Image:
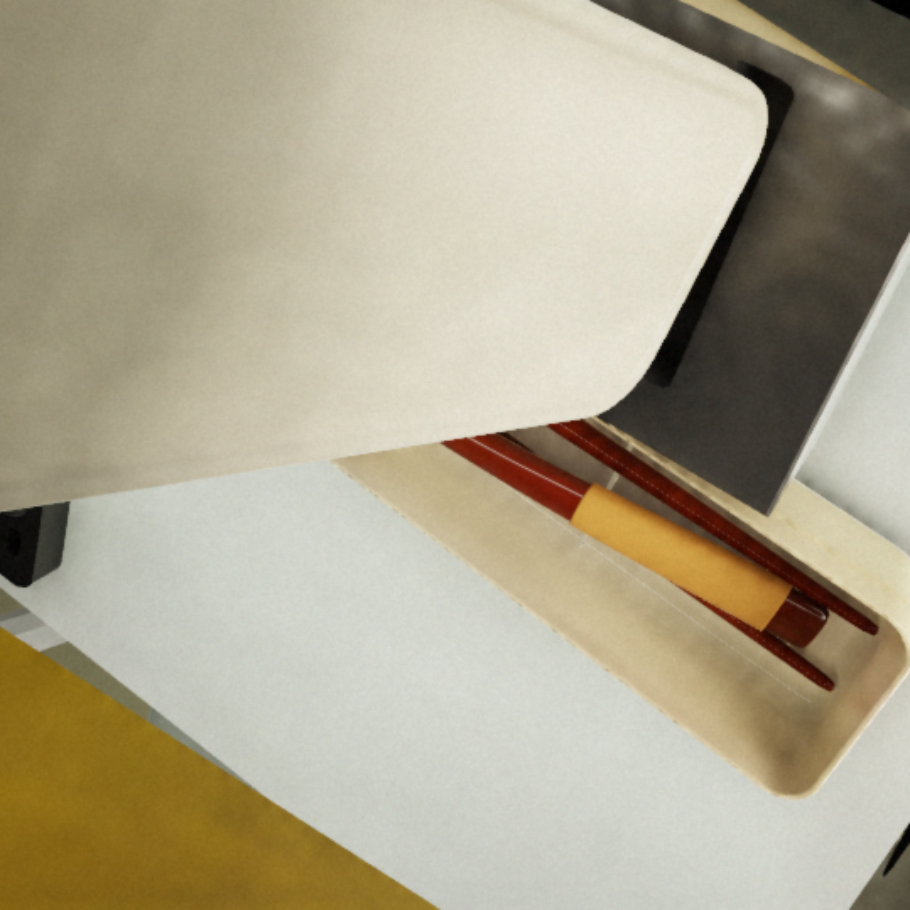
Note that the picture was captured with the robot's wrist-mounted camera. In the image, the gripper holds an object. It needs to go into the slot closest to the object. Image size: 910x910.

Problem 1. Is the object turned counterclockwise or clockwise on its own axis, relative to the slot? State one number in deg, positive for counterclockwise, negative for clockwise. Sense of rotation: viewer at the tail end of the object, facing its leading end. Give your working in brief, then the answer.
Across its leading end, its midline runs from (627, 371) to (753, 128)
Matched to the slot, that would run from (628, 372) to (752, 127)
So it's rolled about 1° clockwise
Answer: -1
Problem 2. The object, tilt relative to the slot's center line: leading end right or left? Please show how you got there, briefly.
Leading end at (688, 253)
50 mm back along its center line: (480, 231)
If it were straight, that would be at (521, 368)
The difference has a component of 49.6 px left
At about 7.85 px/mm, that's 49.6 / 7.85 = 6.3 mm
Its tail end leans asin(6.3 / 50) = 7° that way, so its leading end points right
Answer: Right
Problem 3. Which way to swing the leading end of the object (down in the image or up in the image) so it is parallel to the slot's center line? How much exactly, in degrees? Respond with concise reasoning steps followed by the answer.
Leading end at (688, 253)
50 mm back along its center line: (480, 231)
If it were straight, that would be at (521, 368)
The difference has a component of 122.6 px up in the image
At about 8.57 px/mm, that's 122.6 / 8.57 = 14.3 mm
Its tail end leans asin(14.3 / 50) = 17° that way, so its leading end points down in the image
Answer: 17° up
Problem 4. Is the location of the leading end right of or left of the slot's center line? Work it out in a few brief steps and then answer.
Leading end at (688, 253), slot at (701, 236)
Gap along the axis ≈ 9.9 mm
Pushed straight in, it lands at (711, 238)
Its miss has a component of 10.0 px right
Scale that way ≈ 5.87 px/mm
Offset = 10.0 / 5.87 = 1.7 mm
Answer: Right
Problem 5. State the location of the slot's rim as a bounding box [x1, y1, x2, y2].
[618, 58, 798, 392]
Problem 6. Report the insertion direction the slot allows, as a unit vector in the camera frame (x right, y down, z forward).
[0.43, -0.26, 0.87]
